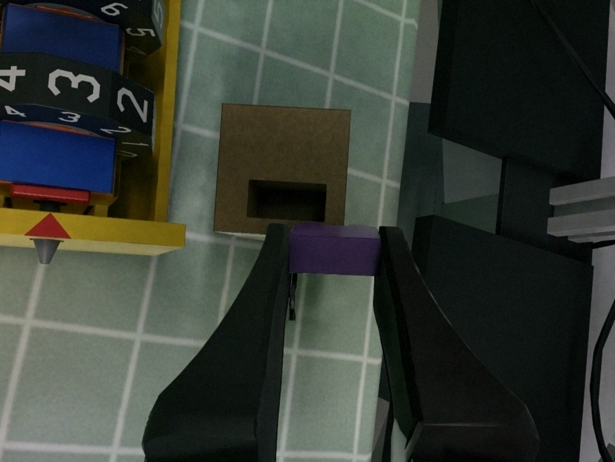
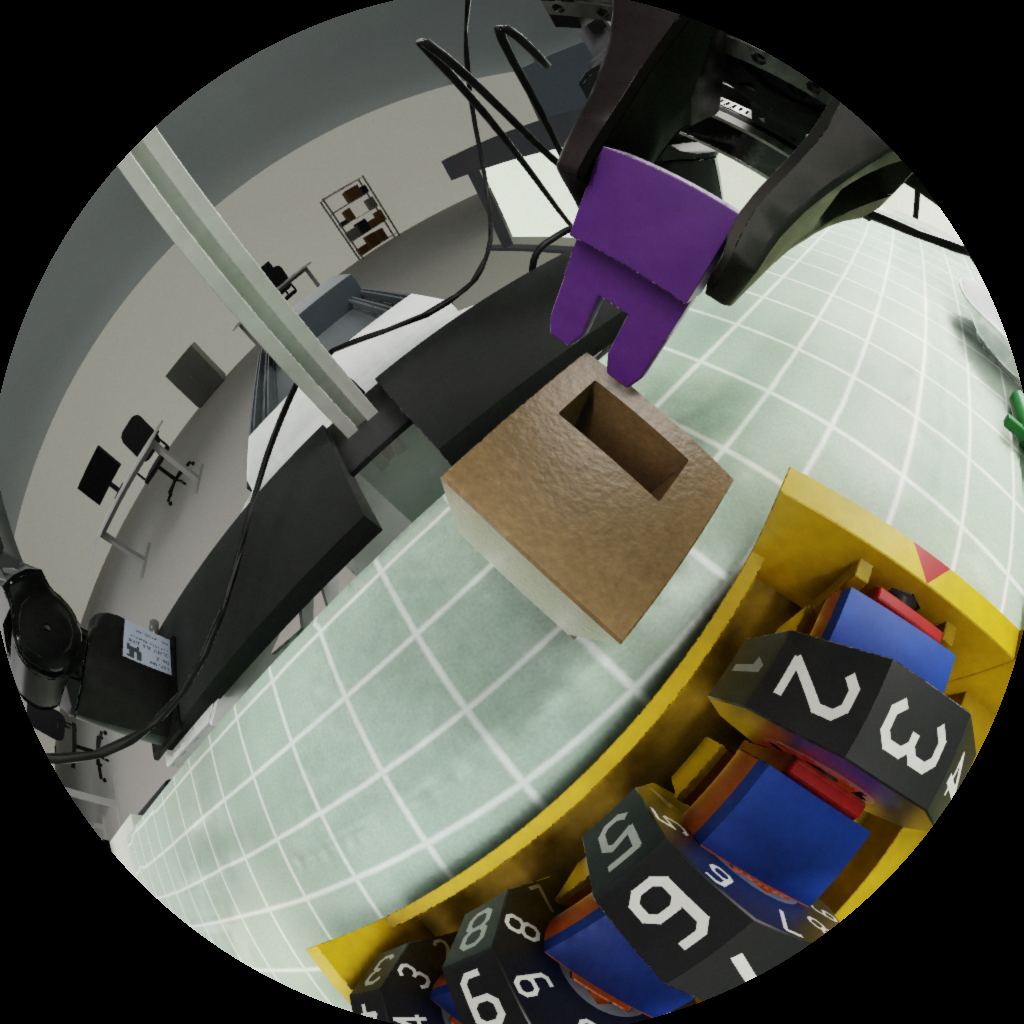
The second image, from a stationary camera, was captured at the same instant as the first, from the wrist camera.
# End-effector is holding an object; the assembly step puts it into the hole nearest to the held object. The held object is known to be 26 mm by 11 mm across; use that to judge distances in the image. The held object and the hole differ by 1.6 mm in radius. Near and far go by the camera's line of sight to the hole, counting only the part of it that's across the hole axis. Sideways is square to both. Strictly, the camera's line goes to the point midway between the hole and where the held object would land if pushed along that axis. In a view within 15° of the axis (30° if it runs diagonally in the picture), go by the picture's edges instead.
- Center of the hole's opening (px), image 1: [286, 200]
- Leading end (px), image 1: [335, 228]
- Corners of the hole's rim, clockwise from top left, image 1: [248, 179], [326, 184], [324, 222], [246, 217]
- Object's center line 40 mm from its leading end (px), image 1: [334, 250]
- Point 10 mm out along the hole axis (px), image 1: [284, 198]
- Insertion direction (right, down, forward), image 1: [0.04, 0.04, 1.00]
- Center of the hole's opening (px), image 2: [626, 436]
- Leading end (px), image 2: [590, 357]
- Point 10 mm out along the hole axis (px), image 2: [643, 413]
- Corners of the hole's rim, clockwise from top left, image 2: [558, 413], [595, 379], [689, 460], [659, 501]
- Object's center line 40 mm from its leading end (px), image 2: [663, 207]
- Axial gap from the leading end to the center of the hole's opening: 3.1 mm
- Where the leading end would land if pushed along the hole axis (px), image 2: [587, 365]
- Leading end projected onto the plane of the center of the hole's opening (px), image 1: [334, 228]
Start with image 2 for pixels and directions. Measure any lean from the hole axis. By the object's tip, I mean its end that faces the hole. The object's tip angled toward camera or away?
toward
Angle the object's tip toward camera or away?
away
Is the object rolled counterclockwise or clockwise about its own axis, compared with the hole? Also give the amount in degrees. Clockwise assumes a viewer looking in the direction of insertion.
Counterclockwise, 1.5°
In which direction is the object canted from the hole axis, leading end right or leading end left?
Left
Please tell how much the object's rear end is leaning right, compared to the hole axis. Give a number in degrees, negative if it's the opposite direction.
2.6
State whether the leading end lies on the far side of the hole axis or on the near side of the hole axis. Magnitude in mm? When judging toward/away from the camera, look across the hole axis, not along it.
Far side, 13.5 mm
